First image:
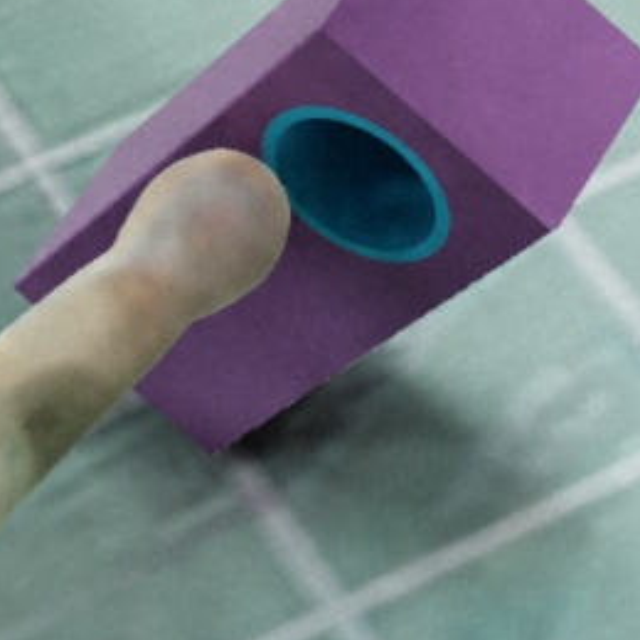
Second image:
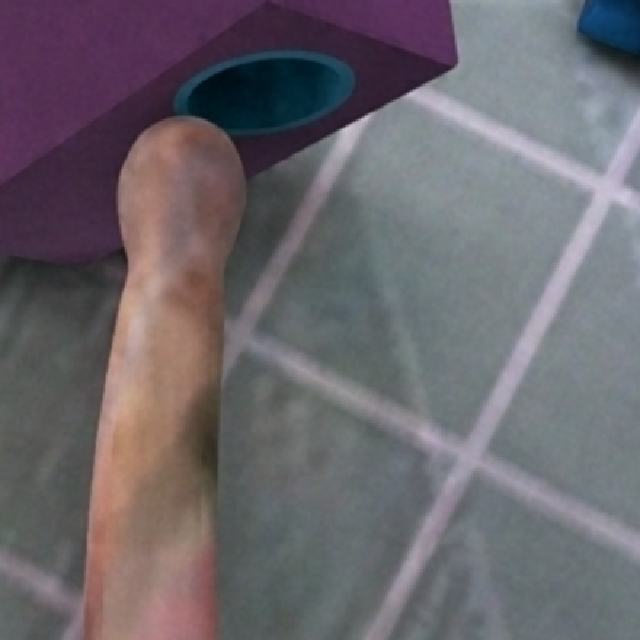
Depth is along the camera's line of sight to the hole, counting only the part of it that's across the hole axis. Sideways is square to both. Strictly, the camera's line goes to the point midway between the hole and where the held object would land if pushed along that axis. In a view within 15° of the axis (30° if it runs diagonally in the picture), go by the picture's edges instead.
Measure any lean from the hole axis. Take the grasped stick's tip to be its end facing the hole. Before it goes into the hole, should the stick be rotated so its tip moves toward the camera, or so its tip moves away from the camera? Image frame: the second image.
It should be rotated so its tip moves toward the camera.

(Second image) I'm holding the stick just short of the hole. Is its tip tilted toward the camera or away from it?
Away from the camera.

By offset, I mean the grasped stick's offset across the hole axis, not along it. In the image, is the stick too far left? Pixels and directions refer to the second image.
Yes

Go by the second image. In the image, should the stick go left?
No

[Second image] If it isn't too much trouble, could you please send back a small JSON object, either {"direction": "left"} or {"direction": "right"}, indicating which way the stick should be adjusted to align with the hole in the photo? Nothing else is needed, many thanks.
{"direction": "right"}

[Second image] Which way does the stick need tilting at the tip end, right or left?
Left

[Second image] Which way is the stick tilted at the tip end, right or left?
Right
